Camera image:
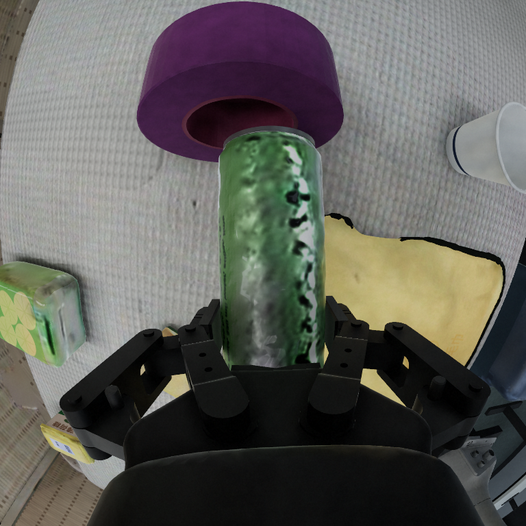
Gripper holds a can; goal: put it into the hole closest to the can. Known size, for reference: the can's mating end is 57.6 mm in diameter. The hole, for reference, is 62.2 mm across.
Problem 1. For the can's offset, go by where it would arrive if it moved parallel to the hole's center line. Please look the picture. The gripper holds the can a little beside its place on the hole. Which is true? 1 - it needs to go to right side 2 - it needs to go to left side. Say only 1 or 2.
2
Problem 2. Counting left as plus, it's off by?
-16.6 mm
